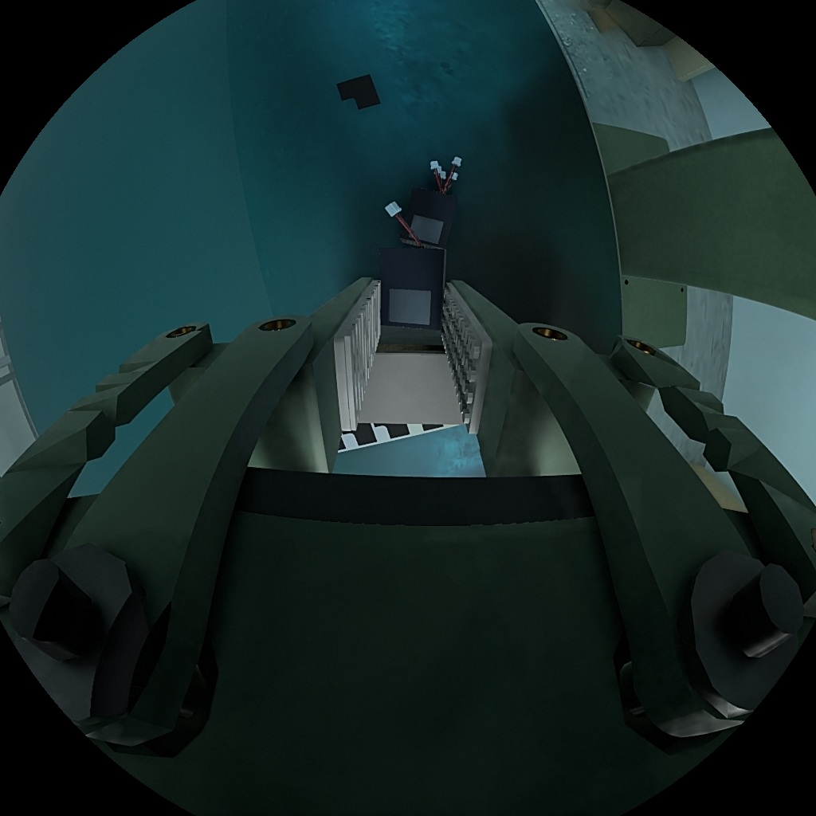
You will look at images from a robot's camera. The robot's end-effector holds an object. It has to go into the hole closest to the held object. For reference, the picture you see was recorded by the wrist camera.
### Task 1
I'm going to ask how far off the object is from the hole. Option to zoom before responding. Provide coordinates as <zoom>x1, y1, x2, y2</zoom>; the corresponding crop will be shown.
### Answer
<zoom>250, 170, 510, 430</zoom>
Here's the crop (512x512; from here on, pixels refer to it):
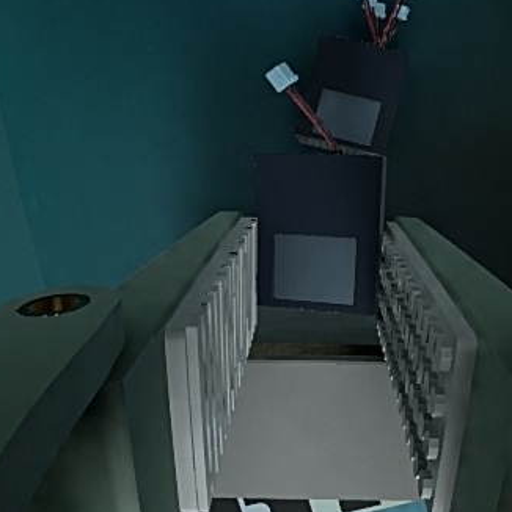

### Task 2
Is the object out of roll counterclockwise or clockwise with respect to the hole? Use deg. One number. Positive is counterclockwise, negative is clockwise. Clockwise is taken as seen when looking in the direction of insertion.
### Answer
-16

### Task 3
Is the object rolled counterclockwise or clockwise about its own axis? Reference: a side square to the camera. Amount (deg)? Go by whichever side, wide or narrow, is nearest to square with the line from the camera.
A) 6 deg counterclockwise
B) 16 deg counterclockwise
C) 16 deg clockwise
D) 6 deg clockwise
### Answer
C

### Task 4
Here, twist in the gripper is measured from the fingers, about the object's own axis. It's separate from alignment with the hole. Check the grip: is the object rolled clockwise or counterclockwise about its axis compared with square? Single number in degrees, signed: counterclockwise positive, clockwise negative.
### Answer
-16

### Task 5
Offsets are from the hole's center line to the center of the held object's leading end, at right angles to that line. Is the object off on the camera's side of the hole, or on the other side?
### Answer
the camera's side

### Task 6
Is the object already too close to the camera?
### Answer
Yes
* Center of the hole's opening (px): (316, 349)
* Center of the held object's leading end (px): (315, 308)
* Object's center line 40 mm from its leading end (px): (321, 105)
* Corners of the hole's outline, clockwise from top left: (248, 343), (385, 345), (390, 356), (243, 354)
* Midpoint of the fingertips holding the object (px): (317, 273)
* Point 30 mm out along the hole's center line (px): (319, 208)
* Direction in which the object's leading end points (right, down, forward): [-0.03, 0.90, 0.44]
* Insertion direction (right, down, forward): [-0.01, 0.91, 0.41]
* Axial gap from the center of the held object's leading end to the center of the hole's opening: 10 mm
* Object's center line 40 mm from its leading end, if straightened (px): (318, 106)
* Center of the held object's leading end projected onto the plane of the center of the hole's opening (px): (314, 358)
